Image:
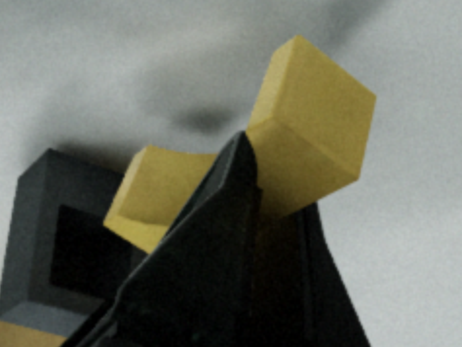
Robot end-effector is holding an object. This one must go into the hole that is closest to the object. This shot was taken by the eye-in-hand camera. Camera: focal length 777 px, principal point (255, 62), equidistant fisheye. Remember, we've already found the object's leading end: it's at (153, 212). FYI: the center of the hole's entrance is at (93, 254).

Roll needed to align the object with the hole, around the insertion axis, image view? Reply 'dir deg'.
ccw 17
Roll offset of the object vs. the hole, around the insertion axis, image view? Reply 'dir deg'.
cw 17
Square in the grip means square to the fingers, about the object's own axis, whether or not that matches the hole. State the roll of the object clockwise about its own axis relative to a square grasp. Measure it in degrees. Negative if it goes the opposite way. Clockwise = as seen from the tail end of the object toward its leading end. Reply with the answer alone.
+2
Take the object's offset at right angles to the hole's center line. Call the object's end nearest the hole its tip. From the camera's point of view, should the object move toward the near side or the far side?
Toward the near side.
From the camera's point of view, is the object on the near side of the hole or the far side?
The far side.
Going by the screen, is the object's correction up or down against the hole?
The correction is down on the screen.
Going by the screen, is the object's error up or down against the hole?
The error is up on the screen.
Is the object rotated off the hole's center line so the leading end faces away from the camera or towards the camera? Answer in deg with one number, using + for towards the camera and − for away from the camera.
-2
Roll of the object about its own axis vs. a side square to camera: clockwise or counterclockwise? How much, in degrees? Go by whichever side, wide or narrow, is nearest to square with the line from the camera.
Counterclockwise, 31 deg
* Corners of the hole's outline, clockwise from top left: (59, 203), (133, 227), (127, 305), (48, 284)
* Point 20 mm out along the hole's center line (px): (124, 234)
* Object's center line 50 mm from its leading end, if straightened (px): (260, 142)
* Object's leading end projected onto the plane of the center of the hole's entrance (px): (111, 239)
